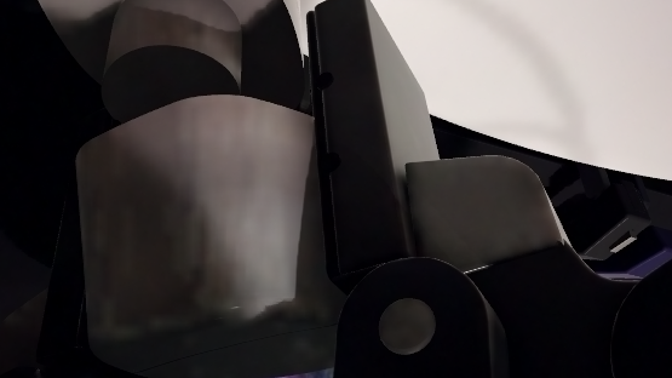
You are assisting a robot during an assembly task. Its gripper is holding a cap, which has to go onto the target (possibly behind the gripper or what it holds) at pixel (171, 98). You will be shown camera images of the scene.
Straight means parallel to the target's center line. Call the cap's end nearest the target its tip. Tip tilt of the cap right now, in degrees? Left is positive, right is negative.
+10°

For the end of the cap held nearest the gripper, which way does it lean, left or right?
right

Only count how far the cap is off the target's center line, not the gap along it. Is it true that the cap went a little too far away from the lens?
Yes

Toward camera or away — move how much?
3 mm toward the camera.

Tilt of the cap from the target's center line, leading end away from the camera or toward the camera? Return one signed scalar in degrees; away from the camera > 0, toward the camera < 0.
-12

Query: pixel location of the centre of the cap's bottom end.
(244,184)

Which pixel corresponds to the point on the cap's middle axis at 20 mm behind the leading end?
(270,344)

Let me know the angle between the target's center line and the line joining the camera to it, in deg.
47°

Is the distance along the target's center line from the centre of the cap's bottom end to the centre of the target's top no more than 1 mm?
no

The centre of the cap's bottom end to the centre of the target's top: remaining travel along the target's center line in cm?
1.1 cm

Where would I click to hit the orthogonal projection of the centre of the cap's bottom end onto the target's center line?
(164,164)

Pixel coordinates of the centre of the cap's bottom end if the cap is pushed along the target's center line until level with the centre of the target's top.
(244,118)
